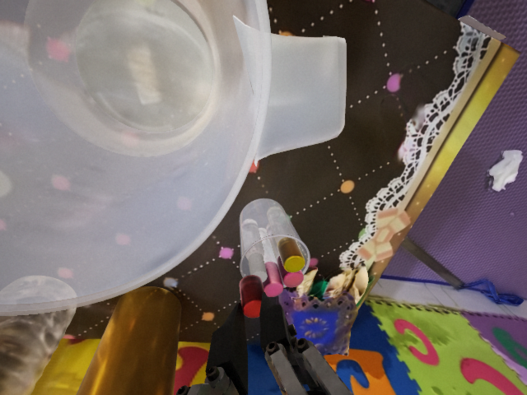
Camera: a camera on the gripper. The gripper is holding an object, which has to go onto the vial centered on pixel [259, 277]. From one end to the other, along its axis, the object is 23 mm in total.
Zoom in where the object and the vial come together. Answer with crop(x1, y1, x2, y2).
crop(190, 250, 290, 350)
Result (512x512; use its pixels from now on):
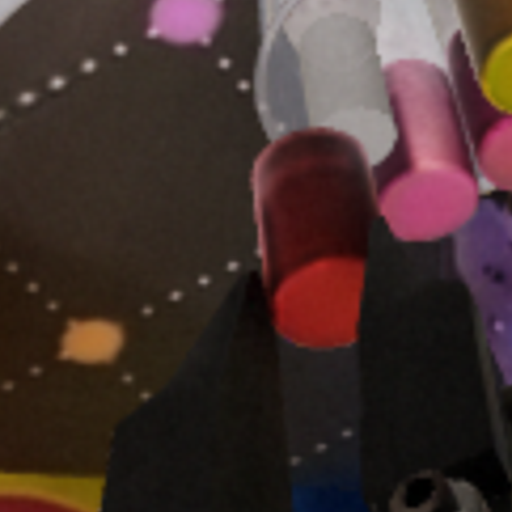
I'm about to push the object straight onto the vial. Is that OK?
Not yet. Move the object 7.0 mm right and 2.3 mm away from the camera. Then guide it straight on.
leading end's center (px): (311, 170)
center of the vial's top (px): (354, 139)
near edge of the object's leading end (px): (302, 128)
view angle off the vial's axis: 46°
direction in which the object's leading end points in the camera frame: [-0.17, -0.46, 0.87]
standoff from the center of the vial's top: 6.4 mm
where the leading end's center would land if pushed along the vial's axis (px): (305, 137)
